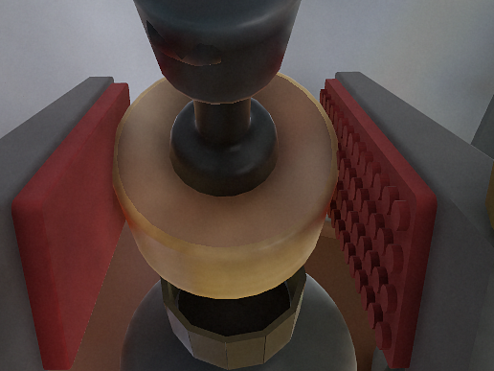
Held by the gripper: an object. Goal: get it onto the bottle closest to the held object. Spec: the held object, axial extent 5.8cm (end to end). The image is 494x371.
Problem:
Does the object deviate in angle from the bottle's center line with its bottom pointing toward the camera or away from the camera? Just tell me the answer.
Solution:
Away
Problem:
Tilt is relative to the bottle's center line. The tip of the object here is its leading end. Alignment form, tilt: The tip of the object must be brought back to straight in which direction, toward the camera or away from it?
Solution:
The tip must be brought back 6° toward the camera.
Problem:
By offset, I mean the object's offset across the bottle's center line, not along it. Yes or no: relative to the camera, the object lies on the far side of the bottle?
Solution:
Yes
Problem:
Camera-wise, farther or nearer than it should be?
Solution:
Farther
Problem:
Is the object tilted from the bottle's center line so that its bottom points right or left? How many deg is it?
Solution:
Left, 1°
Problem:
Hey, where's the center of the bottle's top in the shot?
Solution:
(231, 272)
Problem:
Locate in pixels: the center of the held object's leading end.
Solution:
(226, 209)
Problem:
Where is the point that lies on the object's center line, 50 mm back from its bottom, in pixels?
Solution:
(218, 14)
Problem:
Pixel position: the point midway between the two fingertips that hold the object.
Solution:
(224, 137)
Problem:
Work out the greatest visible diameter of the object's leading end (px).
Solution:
190 px
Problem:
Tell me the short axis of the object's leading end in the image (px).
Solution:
170 px
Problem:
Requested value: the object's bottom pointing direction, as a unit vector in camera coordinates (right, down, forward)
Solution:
[0.04, 0.41, 0.91]
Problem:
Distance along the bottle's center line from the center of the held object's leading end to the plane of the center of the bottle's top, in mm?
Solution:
15.8 mm
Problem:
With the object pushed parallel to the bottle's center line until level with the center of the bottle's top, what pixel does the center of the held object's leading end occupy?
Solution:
(228, 248)
